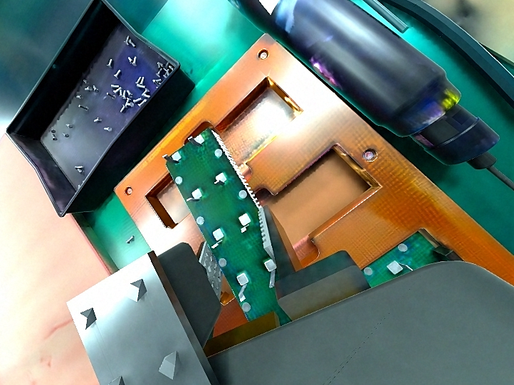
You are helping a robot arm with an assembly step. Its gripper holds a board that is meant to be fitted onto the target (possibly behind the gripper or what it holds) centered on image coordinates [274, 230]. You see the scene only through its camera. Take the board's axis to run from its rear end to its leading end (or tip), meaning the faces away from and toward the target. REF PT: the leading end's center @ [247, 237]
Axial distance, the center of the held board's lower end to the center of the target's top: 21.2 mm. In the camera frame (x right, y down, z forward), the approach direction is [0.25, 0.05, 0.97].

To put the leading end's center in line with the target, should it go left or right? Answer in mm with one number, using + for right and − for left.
+19.3
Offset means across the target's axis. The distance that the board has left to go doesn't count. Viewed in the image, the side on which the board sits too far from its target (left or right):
Left
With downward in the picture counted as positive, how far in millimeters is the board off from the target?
+1.3 mm
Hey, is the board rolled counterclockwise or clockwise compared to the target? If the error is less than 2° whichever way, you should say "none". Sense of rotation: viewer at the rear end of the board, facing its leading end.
Clockwise
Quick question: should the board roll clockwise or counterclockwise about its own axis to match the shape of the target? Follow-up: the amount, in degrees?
9° counterclockwise
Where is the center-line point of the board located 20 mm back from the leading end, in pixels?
[241, 245]
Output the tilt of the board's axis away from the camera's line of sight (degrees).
19
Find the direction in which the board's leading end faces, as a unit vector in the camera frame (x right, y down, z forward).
[0.24, 0.04, 0.97]
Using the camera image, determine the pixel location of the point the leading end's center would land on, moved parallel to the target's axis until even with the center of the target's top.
[252, 231]
